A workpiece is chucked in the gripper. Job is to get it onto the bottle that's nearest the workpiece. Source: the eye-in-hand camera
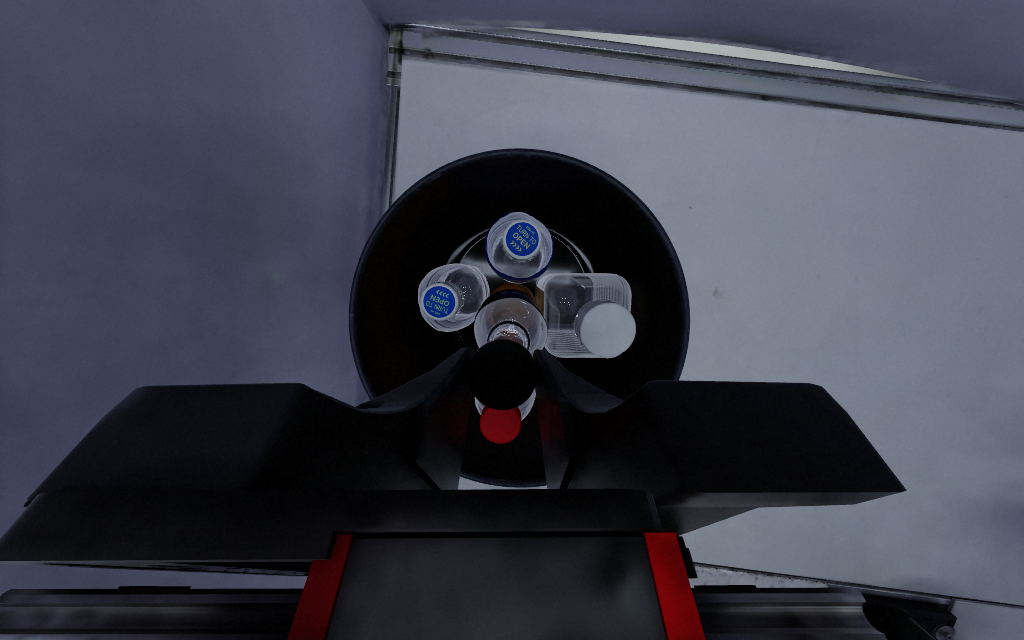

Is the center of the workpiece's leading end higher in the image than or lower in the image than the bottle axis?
higher
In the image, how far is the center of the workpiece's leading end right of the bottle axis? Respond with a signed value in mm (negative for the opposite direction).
0.8
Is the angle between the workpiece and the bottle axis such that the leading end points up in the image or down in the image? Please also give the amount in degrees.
12° down
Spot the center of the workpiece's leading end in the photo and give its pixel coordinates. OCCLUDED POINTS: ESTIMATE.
[503, 372]
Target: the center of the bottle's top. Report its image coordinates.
[507, 346]
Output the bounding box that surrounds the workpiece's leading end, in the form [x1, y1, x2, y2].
[470, 338, 536, 405]
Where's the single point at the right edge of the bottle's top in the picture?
[526, 346]
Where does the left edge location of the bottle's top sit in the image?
[489, 345]
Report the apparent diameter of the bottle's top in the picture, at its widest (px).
36
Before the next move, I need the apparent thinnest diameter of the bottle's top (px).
35
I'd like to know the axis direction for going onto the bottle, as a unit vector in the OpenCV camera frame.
[0.03, -0.15, 0.99]
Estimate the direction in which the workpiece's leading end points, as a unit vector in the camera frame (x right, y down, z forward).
[0.00, 0.06, 1.00]
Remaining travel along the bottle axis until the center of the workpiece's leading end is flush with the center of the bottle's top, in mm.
Hard to tell from nearly end-on: about 63 to 85 mm. A look from the side would help.
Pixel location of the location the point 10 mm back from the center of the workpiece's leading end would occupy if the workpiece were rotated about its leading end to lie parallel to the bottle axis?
[501, 379]
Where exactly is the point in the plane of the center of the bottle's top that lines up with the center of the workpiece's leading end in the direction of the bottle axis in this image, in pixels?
[508, 339]
